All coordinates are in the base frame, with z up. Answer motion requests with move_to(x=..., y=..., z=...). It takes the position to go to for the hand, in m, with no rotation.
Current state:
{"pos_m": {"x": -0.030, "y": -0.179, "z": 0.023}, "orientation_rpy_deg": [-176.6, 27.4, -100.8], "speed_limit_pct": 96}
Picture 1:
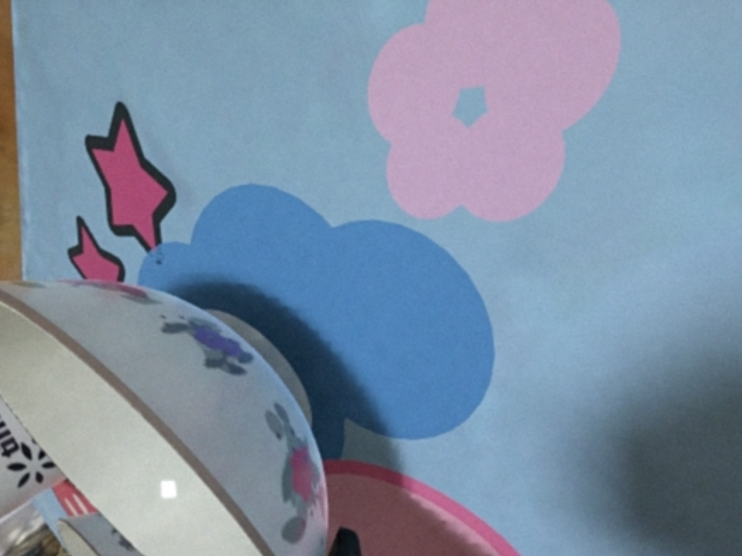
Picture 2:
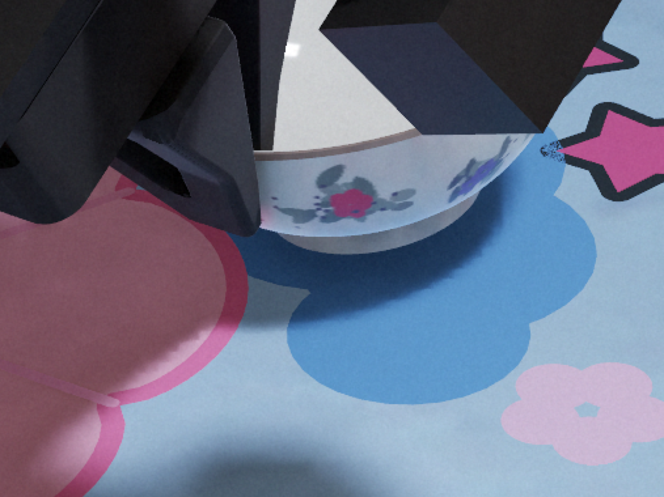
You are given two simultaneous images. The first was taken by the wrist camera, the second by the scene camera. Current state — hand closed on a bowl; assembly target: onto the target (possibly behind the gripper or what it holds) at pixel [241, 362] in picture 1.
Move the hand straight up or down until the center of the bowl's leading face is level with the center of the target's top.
move_to(x=-0.030, y=-0.179, z=0.017)
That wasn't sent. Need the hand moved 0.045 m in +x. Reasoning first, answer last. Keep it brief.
Now at {"x": -0.030, "y": -0.179, "z": 0.023}
Move by {"x": 0.045, "y": 0.000, "z": 0.000}
x: -0.030 + 0.045 = 0.015
y: -0.179 + 0.000 = -0.179
z: 0.023 + 0.000 = 0.023
Final answer: move_to(x=0.015, y=-0.179, z=0.023)
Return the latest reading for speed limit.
96%
